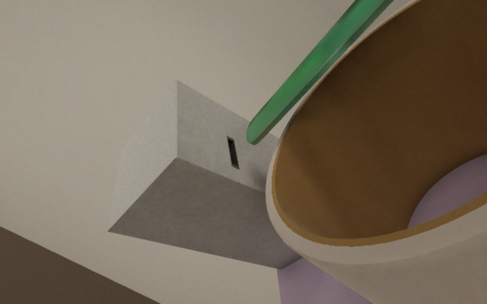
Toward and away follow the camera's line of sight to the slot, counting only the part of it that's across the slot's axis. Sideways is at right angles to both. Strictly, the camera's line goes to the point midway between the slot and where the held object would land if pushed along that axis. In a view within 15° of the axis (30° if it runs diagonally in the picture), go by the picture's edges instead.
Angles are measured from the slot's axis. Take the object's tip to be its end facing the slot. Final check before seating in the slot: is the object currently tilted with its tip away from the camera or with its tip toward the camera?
It is tilted with its tip 5° away from the camera.

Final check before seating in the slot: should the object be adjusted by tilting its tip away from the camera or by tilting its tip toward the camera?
It should be adjusted by tilting its tip 5° toward the camera.

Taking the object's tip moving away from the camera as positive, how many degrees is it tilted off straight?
5°

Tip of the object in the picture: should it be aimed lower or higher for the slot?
higher

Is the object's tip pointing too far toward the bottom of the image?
Yes

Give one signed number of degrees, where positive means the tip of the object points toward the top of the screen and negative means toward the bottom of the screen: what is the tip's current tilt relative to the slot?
-4

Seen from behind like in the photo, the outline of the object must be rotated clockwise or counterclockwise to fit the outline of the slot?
counterclockwise
